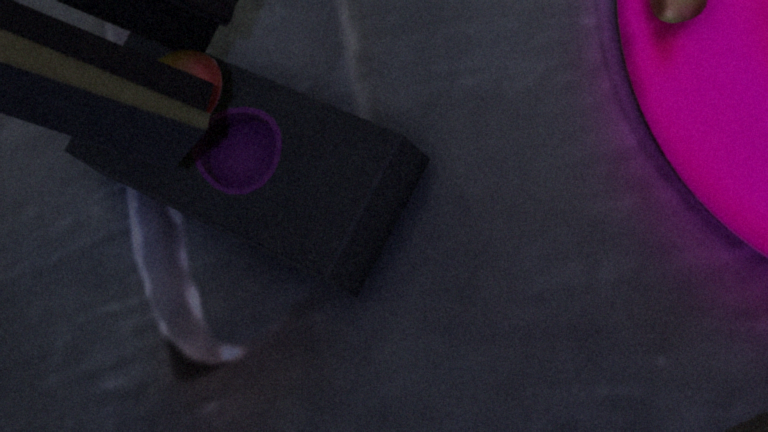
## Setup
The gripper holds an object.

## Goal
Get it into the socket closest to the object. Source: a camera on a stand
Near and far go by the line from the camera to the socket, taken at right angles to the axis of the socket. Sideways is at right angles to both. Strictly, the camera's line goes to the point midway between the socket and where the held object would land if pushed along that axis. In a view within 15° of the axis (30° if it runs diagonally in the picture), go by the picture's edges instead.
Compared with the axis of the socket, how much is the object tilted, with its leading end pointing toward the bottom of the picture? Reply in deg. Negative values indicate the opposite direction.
-5
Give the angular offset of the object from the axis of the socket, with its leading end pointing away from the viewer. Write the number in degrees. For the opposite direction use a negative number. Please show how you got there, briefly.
If it were straight, the object would be seen about 39° from end-on
It's seen about 47° from end-on
Its tail end leans 47 - 39 = 8° away from the viewer, so its leading end points toward the viewer
So: -8
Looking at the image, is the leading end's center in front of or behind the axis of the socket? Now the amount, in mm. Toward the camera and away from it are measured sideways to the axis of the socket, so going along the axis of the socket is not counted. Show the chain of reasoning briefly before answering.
Leading end at (191, 91), socket at (235, 150)
Gap along the axis ≈ 22.2 mm
Pushed straight in, it lands at (238, 127)
Its miss has a component of 11.0 px away from the viewer
Scale that way ≈ 3.39 px/mm
Offset = 11.0 / 3.39 = 3.2 mm
So: Behind, 3.2 mm
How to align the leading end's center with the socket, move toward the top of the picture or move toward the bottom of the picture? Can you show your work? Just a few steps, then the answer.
Leading end at (191, 91), socket at (235, 150)
Gap along the axis ≈ 22.2 mm
Pushed straight in, it lands at (238, 127)
Its miss has a component of 19.8 px toward the top of the picture
Scale that way ≈ 4.23 px/mm
Offset = 19.8 / 4.23 = 4.7 mm
So: Down
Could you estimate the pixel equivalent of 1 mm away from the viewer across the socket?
3.4
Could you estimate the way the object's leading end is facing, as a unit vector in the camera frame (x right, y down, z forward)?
[0.55, 0.32, 0.77]
